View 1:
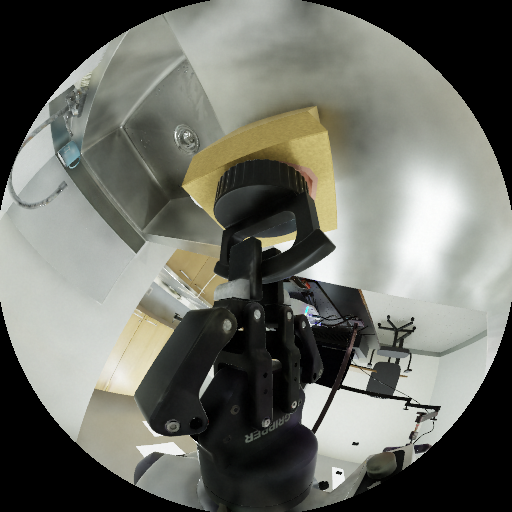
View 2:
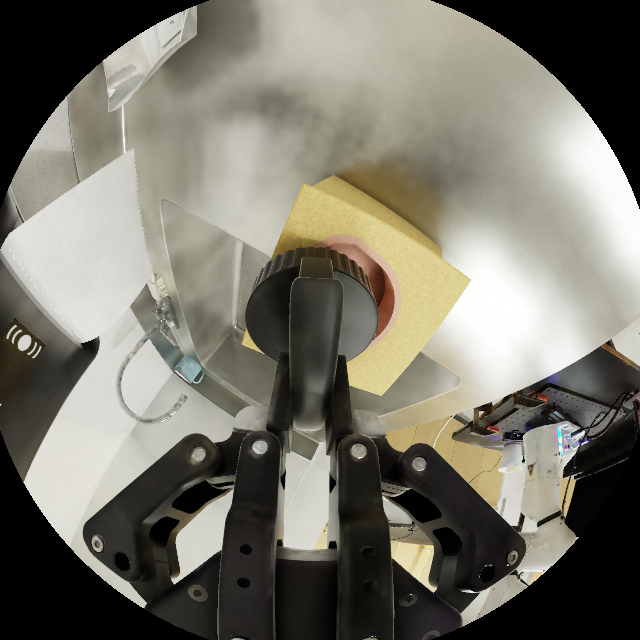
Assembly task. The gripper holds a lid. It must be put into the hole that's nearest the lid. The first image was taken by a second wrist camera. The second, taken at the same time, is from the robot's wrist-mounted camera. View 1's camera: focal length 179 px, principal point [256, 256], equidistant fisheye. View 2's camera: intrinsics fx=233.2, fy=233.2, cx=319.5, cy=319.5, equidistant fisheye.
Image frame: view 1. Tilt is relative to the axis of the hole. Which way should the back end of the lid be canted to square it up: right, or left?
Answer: It should be canted right.
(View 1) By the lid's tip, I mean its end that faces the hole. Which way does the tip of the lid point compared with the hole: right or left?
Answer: Right
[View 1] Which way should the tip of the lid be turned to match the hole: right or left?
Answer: Left
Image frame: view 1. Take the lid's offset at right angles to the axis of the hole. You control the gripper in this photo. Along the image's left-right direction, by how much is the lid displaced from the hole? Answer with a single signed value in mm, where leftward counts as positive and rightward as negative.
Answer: +5.6 mm
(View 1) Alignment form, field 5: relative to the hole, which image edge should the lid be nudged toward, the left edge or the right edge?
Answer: Right edge
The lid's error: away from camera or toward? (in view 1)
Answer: Toward the camera.
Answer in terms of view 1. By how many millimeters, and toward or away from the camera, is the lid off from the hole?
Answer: 15.1 mm toward the camera.
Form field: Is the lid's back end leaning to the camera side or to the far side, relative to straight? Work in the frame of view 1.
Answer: The back end leans 8° to the far side.
